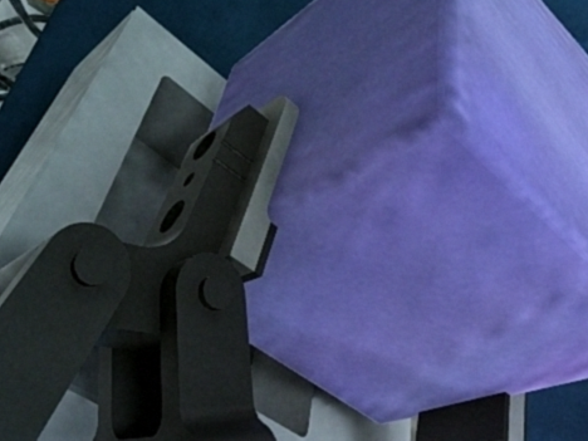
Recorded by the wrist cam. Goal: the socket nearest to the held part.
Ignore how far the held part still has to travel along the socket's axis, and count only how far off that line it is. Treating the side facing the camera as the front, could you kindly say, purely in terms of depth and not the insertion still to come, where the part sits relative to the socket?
Behind it
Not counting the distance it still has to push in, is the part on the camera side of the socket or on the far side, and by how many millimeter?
On the far side, 9.4 mm.
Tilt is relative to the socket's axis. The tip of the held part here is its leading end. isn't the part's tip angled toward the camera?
no
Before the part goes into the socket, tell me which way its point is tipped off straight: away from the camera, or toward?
Away
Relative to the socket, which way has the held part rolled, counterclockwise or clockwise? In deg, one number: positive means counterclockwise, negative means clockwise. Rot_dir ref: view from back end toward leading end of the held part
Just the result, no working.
-1
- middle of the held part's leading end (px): (300, 233)
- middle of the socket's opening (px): (230, 243)
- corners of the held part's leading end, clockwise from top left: (231, 65), (396, 203), (379, 427), (145, 282)
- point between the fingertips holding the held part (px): (381, 218)
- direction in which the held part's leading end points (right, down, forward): [-0.67, 0.44, 0.60]
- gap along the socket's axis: 14.6 mm
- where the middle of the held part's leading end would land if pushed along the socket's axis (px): (262, 252)
